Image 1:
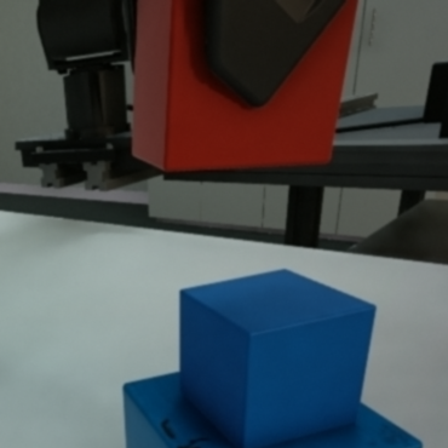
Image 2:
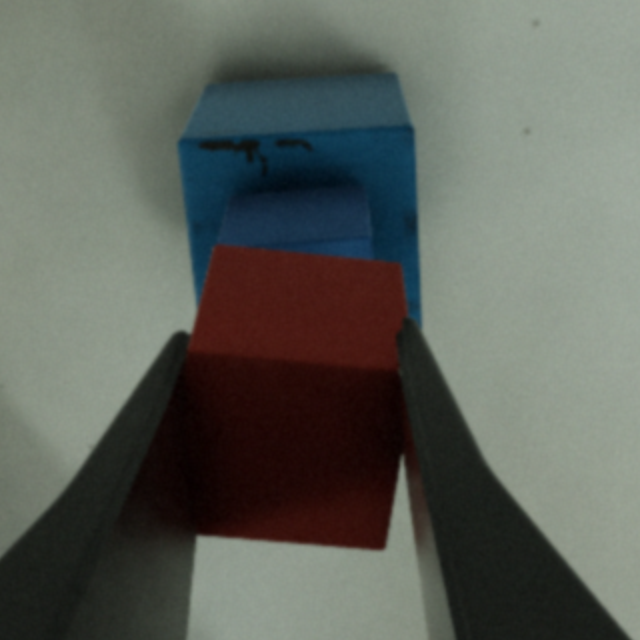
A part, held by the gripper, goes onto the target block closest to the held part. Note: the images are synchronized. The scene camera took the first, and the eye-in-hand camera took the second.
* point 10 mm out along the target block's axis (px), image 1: (273, 251)
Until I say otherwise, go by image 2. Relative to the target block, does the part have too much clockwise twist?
Yes.
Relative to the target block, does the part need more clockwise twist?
No.
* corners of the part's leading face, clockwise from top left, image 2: (214, 242), (402, 261), (377, 418), (201, 402)
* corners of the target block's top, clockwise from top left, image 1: (177, 288), (285, 266), (379, 304), (248, 334)
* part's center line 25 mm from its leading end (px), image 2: (292, 438)
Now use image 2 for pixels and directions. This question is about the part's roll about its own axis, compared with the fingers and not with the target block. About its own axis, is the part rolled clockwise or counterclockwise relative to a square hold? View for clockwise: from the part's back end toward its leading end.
clockwise
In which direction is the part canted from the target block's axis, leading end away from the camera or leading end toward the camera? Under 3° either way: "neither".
toward
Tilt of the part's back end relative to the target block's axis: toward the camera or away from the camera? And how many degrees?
away, 4°
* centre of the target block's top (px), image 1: (269, 295)
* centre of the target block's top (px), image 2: (300, 314)
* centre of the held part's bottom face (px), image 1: (219, 159)
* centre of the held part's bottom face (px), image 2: (298, 334)
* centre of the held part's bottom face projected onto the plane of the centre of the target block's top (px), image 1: (215, 303)
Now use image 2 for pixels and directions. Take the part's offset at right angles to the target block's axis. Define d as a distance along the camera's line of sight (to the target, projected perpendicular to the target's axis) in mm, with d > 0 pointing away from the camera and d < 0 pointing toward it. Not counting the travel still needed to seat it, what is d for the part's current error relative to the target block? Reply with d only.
-12
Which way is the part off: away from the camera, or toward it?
toward
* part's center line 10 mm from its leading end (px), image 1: (224, 103)
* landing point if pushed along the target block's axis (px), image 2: (304, 254)
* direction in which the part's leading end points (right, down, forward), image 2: [-0.01, -0.38, 0.93]
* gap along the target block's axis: 30 mm
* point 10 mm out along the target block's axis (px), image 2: (298, 340)
